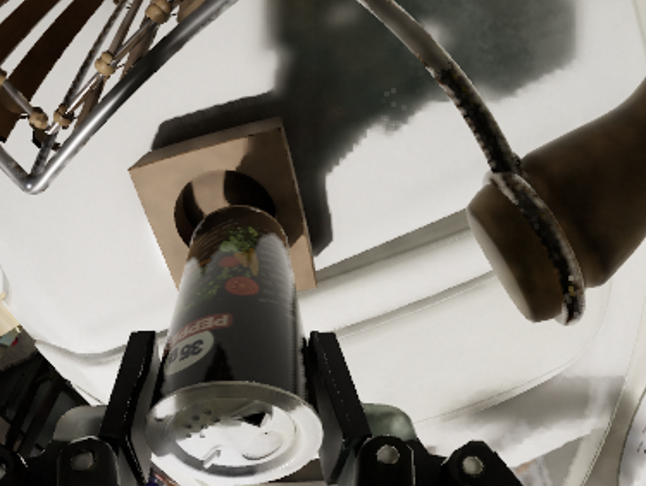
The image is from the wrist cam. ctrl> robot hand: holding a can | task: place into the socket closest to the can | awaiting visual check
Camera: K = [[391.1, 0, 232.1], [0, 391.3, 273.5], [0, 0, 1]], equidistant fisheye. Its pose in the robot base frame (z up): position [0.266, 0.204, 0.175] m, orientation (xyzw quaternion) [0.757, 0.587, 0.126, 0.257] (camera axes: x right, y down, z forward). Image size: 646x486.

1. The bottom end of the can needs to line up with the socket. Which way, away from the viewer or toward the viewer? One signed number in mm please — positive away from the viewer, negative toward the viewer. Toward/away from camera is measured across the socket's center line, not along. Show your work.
Leading end at (239, 250), socket at (224, 219)
Gap along the axis ≈ 11.7 mm
Pushed straight in, it lands at (241, 237)
Its miss has a component of 13.6 px away from the viewer
Scale that way ≈ 2.07 px/mm
Offset = 13.6 / 2.07 = 6.6 mm
=> -6.6
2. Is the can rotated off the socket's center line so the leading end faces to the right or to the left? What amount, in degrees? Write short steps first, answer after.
Leading end at (239, 250)
50 mm back along its center line: (236, 327)
If it were straight, that would be at (223, 330)
The difference has a component of 12.1 px to the right
At about 3.3 px/mm, that's 12.1 / 3.3 = 3.7 mm
Its rear end leans asin(3.7 / 50) = 4° that way, so its leading end points to the left
=> 4° left
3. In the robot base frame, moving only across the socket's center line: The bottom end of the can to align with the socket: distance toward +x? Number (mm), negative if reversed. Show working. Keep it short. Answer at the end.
Move to the right ≈ -9.0 mm, along [0.48, 0.88, 0.00]
Move away from the viewer ≈ -6.6 mm, along [0.88, -0.48, 0.00]
x: -9.0 × 0.48 + -6.6 × 0.88 = -10.1 mm
=> -10.1
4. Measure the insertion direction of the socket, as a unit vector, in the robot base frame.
[0.00, 0.00, -1.00]
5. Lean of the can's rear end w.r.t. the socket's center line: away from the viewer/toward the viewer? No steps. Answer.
Toward
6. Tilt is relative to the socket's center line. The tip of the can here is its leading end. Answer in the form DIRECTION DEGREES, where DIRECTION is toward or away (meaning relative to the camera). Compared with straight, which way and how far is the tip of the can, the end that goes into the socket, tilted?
away 3
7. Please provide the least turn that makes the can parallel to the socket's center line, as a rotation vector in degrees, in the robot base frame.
[5, 0, 0]
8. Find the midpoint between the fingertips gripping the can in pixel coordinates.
(233, 349)
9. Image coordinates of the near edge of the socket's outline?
(236, 171)
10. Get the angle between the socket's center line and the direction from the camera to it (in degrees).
26
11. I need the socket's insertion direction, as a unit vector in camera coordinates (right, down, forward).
[0.11, -0.54, 0.84]
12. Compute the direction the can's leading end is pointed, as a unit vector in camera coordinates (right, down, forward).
[0.03, -0.51, 0.86]
